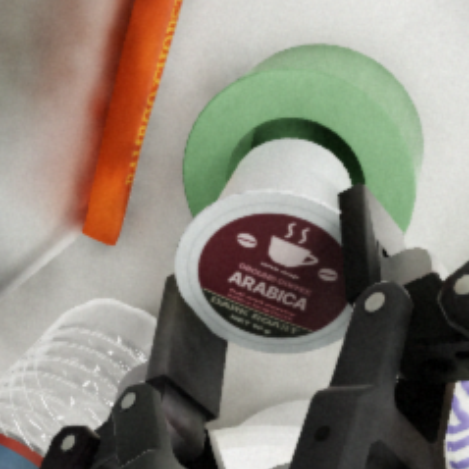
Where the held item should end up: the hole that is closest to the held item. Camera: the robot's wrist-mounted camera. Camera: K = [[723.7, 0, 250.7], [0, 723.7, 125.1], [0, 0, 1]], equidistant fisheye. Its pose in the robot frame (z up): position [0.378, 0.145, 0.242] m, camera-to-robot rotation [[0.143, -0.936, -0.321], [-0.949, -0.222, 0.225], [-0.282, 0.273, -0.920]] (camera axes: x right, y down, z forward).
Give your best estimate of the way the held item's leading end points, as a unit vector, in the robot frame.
[0.12, 0.16, -0.98]
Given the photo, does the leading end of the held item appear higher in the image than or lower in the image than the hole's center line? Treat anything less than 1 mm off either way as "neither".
neither
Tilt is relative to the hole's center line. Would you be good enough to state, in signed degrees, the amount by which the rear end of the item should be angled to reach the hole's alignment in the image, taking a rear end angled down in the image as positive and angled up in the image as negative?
-8°
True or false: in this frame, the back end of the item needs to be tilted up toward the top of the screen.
True
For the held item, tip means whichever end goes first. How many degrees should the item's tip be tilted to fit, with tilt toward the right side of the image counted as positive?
8°
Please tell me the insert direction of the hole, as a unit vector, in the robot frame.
[0.00, 0.00, -1.00]
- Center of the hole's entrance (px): (294, 186)
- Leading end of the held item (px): (292, 191)
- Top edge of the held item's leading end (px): (292, 136)
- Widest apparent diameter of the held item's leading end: 121 px
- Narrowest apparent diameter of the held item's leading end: 104 px
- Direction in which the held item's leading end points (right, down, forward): [0.14, -0.41, 0.90]
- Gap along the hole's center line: 3.8 mm
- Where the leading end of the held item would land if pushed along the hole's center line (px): (294, 186)
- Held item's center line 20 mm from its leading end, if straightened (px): (275, 217)
